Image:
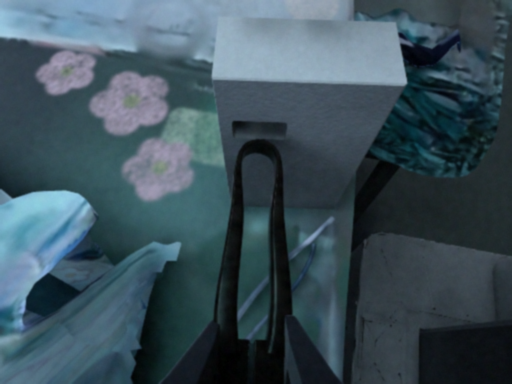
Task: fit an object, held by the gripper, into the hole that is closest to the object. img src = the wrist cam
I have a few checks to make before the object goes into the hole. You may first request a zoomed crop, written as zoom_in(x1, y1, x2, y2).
zoom_in(120, 70, 380, 330)
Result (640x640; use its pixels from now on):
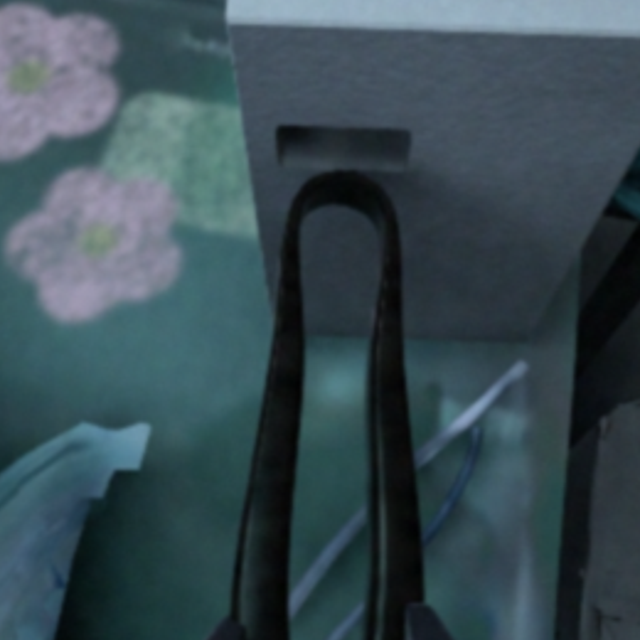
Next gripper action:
Roll the object 6 degrees counterclockwise, as seen from its back end. Then guide it straight in.
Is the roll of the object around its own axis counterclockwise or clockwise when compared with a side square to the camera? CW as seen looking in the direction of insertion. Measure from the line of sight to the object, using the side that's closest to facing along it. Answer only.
Clockwise
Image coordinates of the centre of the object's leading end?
(342, 183)
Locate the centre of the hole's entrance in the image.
(343, 149)
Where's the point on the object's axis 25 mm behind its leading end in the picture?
(337, 331)
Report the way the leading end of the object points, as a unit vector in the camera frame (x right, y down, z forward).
[0.03, -0.91, 0.41]
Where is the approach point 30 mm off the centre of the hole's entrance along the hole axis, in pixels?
(336, 322)
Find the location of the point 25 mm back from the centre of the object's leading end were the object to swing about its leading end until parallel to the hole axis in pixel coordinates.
(336, 331)
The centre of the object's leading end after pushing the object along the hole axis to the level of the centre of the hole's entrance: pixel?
(343, 148)
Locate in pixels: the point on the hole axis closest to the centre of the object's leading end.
(341, 183)
